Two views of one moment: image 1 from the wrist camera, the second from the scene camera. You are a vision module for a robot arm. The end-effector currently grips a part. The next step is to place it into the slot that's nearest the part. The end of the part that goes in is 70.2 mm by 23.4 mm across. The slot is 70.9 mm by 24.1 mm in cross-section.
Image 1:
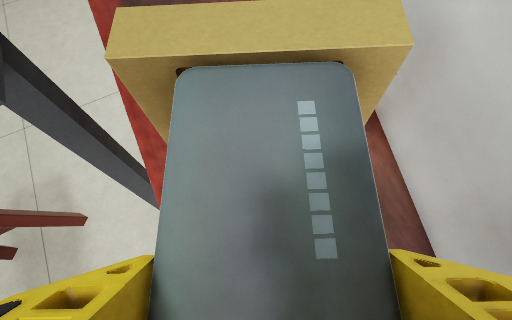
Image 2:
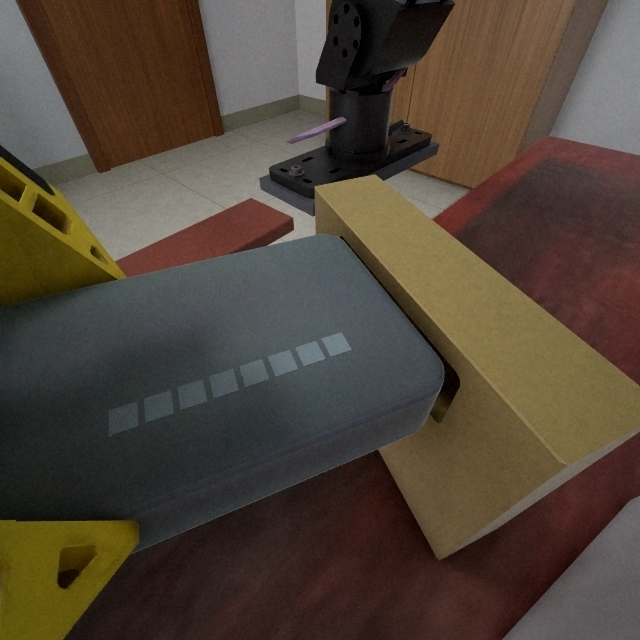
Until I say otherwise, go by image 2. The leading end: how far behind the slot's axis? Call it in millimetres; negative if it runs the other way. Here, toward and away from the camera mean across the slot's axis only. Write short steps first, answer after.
Image 2: leading end at [380, 313], slot at [382, 317]
Image 1: leading end at [263, 80], slot at [259, 82]
Let g be the gap along the axis, d the offset away from image 2's camera, and s the offset downward in image 2
s ≈ -1.5 mm
In image 2 it looks 0.2 mm out along the axis: 0.91 g + 0.42 d = 0.2
In image 1 it looks 1.8 mm across the axis (right is positive): -0.63 d + 0.78 s = 1.8
Solving: g = 2.4 mm, d = -4.7 mm
Final answer: -4.7
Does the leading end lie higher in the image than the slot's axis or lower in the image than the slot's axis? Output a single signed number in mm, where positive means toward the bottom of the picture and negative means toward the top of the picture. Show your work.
Leading end at [380, 313], slot at [382, 317]
Gap along the axis ≈ 2.4 mm
Pushed straight in, it lands at [387, 311]
Its miss has a component of 4.8 px toward the top of the picture
Scale that way ≈ 3.07 px/mm
Offset = 4.8 / 3.07 = 1.6 mm
Final answer: -1.6
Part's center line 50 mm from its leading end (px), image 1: [267, 191]
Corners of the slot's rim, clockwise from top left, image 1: [173, 67], [345, 60], [333, 95], [188, 101]
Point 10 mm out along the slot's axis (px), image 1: [260, 101]
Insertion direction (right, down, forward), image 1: [-0.02, -0.92, 0.40]
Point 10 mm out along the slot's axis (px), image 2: [356, 326]
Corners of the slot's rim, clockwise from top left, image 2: [339, 232], [463, 380], [438, 426], [337, 282]
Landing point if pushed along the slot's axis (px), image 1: [263, 75]
